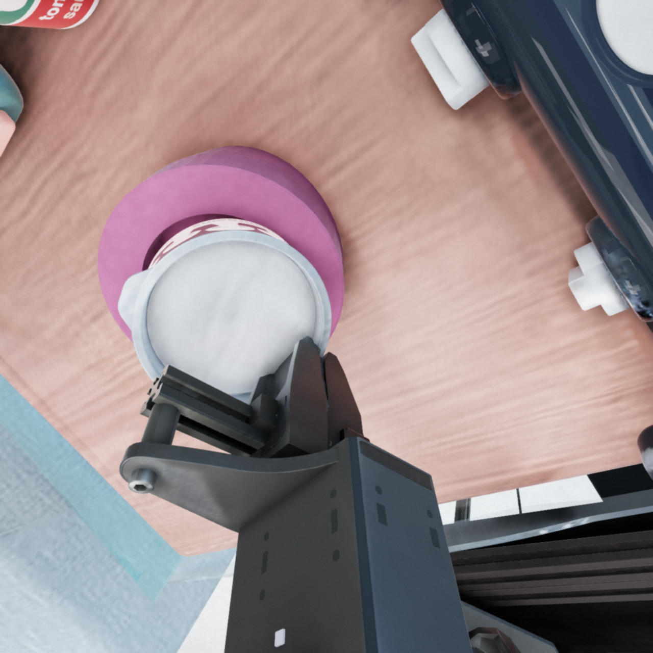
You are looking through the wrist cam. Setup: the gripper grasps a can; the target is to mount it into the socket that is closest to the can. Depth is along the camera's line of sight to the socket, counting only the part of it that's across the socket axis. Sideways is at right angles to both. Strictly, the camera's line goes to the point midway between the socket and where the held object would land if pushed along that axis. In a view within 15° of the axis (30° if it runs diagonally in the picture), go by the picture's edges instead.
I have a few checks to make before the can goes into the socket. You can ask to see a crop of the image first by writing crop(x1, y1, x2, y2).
crop(90, 40, 470, 420)
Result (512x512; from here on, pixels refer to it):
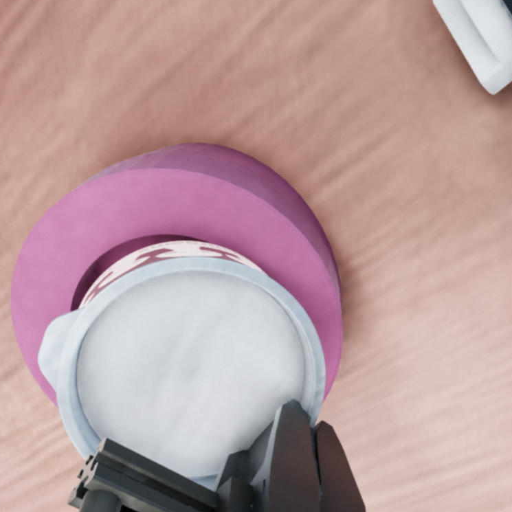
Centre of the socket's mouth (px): [179, 338]
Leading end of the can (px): [188, 351]
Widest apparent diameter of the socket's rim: 220 px
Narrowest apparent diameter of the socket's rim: 185 px
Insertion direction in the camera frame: [0.00, -0.52, 0.85]
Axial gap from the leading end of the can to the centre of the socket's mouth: 11.9 mm
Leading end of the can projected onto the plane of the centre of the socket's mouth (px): [195, 333]
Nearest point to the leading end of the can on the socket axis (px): [171, 356]

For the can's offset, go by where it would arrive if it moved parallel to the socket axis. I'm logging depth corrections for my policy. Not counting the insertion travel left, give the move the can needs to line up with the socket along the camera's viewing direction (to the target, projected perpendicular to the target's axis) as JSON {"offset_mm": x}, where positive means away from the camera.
{"offset_mm": 3.9}

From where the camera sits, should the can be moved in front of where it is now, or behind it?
behind

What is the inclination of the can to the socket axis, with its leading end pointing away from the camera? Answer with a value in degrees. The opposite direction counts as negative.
+16

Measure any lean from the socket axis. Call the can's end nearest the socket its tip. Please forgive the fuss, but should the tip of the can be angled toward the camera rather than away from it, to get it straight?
Yes

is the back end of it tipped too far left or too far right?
right

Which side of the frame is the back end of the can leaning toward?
Right

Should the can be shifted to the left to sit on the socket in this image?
Yes

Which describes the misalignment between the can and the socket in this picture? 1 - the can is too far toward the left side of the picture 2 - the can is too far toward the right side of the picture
2
